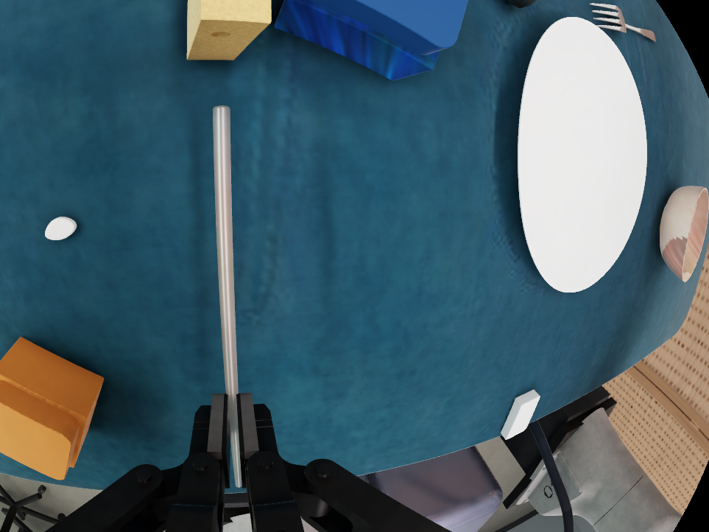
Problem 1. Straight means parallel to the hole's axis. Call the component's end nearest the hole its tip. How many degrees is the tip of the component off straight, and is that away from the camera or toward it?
7°, away from the camera
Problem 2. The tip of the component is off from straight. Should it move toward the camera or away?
toward
